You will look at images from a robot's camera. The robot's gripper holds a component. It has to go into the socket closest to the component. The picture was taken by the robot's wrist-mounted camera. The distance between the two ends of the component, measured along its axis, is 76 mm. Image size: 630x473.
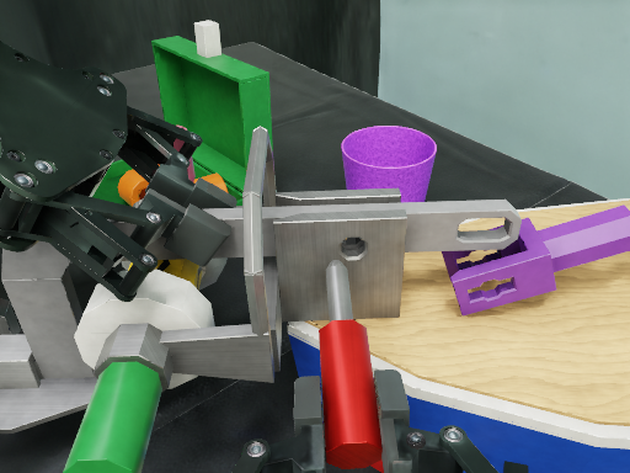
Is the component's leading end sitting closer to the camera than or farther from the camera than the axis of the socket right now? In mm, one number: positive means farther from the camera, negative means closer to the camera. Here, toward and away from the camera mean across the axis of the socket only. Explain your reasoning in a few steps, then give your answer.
Leading end at [335, 263], socket at [353, 248]
Gap along the axis ≈ 4.8 mm
Pushed straight in, it lands at [335, 255]
Its miss has a component of 5.3 px farther from the camera
Scale that way ≈ 2.05 px/mm
Offset = 5.3 / 2.05 = 2.6 mm
Final answer: 2.6
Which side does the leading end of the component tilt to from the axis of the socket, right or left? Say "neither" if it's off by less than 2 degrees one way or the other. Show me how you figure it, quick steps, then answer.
Leading end at [335, 263]
50 mm back along its center line: [346, 376]
If it were straight, that would be at [342, 363]
The difference has a component of 2.3 px right
At about 3.19 px/mm, that's 2.3 / 3.19 = 0.7 mm
Its tail end leans asin(0.7 / 50) = 1° that way, so its leading end points left
Final answer: neither
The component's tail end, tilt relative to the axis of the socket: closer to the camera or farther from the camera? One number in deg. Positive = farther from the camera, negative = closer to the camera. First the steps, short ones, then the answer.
If it were straight, the component would be seen about 39° from end-on
It's seen about 46° from end-on
Its tail end leans 46 - 39 = 7° farther from the camera, so its leading end points closer to the camera
Final answer: 7
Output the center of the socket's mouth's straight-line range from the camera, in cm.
21.6 cm
